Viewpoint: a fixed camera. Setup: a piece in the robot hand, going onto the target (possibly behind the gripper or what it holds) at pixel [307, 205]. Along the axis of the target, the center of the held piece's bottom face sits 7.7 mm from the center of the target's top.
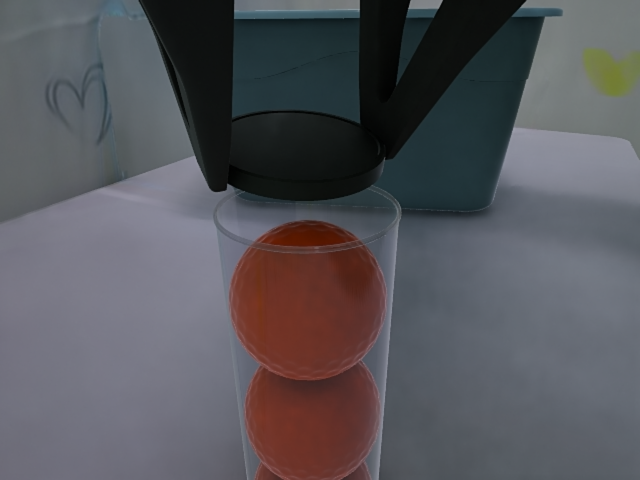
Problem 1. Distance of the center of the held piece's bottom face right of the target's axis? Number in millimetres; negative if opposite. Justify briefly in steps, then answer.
Leading end at [297, 157], target at [307, 205]
Gap along the axis ≈ 7.7 mm
Pushed straight on, it lands at [297, 184]
Its miss has a component of 9.1 px left
Scale that way ≈ 3.78 px/mm
Offset = 9.1 / 3.78 = 2.4 mm
Answer: -2.4

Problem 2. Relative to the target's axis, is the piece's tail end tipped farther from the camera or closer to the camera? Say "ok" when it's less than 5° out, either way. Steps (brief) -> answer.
If it were straight, the piece would be seen about 74° from end-on
It's seen about 65° from end-on
Its tail end leans 74 - 65 = 9° closer to the camera, so its leading end points farther from the camera
Answer: Closer

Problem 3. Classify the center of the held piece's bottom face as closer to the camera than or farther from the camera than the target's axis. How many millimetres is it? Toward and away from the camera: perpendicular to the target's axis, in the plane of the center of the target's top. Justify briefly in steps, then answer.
Leading end at [297, 157], target at [307, 205]
Gap along the axis ≈ 7.7 mm
Pushed straight on, it lands at [297, 184]
Its miss has a component of 21.2 px farther from the camera
Scale that way ≈ 1.33 px/mm
Offset = 21.2 / 1.33 = 15.9 mm
Answer: 15.9 mm farther

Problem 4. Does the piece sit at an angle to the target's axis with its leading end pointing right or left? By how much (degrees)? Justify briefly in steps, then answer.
Leading end at [297, 157]
10 mm back along its center line: [298, 121]
If it were straight, that would be at [295, 119]
The difference has a component of 2.7 px right
At about 3.83 px/mm, that's 2.7 / 3.83 = 0.7 mm
Its tail end leans asin(0.7 / 10) = 4° that way, so its leading end points left
Answer: 4° left

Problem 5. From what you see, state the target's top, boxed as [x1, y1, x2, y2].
[212, 175, 401, 248]

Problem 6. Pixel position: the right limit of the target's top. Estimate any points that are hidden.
[400, 202]

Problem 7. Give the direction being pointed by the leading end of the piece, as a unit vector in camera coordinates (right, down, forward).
[-0.07, 0.81, 0.58]

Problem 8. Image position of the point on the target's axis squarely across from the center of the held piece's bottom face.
[306, 175]
